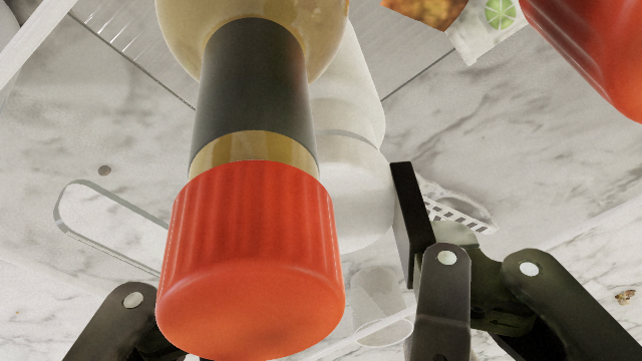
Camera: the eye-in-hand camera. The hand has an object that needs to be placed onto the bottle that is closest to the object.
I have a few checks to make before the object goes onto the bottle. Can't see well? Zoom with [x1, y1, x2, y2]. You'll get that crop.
[200, 60, 410, 270]
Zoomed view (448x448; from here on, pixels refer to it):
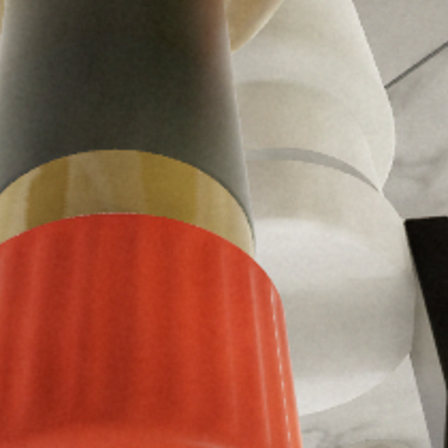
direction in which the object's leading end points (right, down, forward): [-0.05, -0.71, 0.70]
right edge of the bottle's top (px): [391, 226]
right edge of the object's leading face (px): [410, 251]
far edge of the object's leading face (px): [281, 357]
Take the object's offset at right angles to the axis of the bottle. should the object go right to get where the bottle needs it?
yes
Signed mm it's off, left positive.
1 mm
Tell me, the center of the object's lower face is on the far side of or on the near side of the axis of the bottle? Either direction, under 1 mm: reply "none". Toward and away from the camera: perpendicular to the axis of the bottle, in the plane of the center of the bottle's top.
far side
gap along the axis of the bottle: 3 mm
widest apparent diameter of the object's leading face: 289 px
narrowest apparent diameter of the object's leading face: 201 px
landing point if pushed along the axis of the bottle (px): [264, 255]
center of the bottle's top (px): [268, 247]
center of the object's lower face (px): [266, 268]
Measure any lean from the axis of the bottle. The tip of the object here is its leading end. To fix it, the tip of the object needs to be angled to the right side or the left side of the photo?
It needs to be angled to the left side.
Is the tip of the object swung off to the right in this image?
Yes.
